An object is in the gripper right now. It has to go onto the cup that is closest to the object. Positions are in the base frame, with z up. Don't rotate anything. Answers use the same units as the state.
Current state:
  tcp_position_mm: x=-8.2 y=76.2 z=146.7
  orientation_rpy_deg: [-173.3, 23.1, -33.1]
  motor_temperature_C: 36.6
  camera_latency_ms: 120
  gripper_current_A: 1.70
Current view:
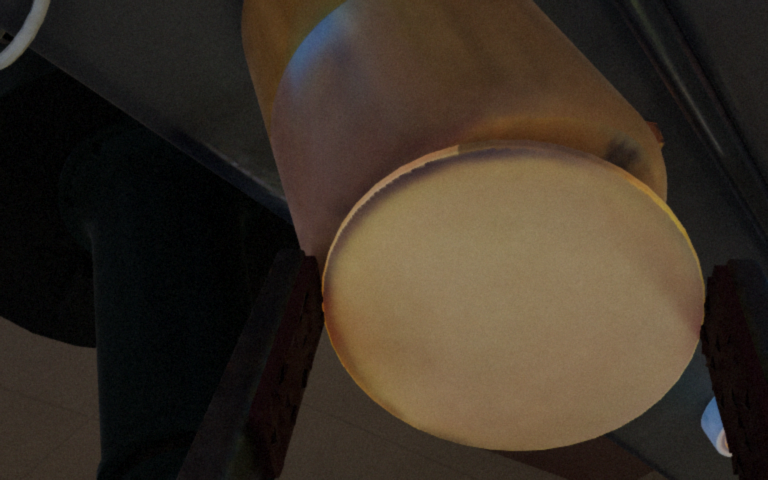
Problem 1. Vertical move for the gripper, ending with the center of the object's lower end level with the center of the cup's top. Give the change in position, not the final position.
x=0.0 y=0.0 z=-17.8
